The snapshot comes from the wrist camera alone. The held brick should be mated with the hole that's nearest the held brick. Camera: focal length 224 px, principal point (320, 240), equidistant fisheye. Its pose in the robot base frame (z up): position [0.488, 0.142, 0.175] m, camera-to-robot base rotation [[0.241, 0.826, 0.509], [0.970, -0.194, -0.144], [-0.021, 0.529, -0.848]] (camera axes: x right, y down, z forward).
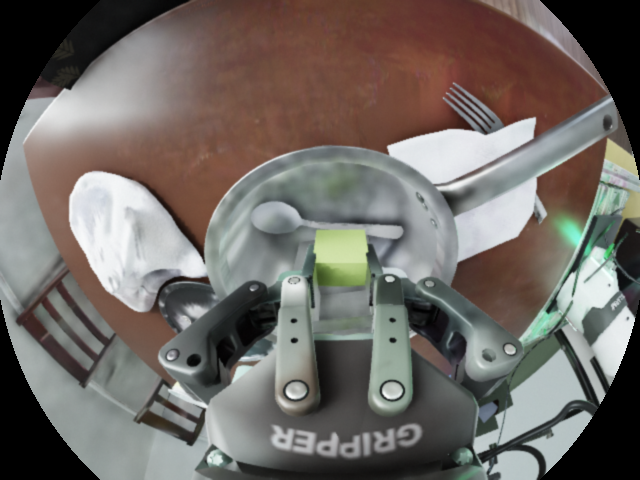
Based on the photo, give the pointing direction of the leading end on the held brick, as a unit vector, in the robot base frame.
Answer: [0.98, -0.19, -0.09]
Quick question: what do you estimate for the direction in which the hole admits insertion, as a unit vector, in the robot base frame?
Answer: [1.00, -0.04, 0.00]
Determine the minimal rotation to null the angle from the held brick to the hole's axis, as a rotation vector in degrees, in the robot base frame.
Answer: [0, -5, 9]
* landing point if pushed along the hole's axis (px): (341, 277)
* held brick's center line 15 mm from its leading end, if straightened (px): (337, 254)
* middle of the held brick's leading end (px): (340, 272)
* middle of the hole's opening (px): (341, 296)
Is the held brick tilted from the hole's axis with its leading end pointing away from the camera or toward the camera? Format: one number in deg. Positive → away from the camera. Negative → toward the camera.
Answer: 6.1
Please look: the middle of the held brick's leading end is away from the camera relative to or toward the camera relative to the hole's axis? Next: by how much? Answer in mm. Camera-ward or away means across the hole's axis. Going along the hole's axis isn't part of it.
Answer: 18.2 mm away
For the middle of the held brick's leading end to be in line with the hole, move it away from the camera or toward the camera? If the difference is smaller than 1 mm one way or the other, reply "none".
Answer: toward
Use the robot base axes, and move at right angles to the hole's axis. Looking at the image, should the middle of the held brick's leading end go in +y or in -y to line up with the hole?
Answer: -y
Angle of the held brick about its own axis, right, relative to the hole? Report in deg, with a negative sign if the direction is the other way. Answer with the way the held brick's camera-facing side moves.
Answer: -1.3
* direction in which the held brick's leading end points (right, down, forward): [0.05, 0.80, 0.60]
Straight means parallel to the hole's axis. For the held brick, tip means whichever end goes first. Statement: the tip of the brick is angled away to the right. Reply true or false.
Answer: false
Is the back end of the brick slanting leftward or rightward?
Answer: It slants rightward.
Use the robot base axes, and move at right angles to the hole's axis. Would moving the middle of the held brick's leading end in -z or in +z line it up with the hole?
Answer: +z
